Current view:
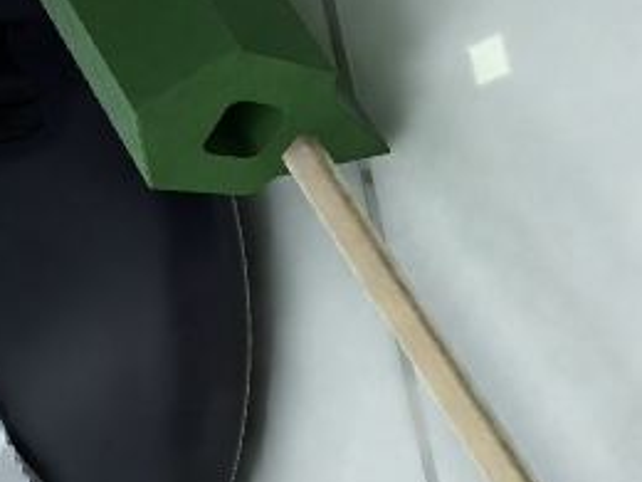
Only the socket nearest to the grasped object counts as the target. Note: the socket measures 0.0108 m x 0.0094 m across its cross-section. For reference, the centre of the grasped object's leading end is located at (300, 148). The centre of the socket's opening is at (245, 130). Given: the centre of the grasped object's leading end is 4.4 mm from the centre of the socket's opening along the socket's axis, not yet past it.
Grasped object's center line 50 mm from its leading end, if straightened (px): (475, 421)
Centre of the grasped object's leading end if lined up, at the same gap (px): (259, 153)
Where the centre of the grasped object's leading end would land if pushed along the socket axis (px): (286, 127)
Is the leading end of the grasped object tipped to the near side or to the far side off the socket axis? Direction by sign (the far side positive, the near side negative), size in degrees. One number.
0.2
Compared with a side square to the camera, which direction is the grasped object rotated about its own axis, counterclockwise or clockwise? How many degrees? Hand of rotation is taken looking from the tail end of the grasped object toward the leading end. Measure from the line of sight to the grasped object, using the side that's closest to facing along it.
Counterclockwise, 32.4°
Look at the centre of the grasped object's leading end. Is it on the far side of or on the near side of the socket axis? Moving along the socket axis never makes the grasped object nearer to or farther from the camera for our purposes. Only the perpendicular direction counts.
Far side
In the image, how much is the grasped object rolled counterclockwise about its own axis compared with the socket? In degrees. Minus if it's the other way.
-6.2
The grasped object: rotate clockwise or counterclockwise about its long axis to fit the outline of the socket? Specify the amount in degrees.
Counterclockwise, 6.2°
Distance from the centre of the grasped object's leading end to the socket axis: 6 mm
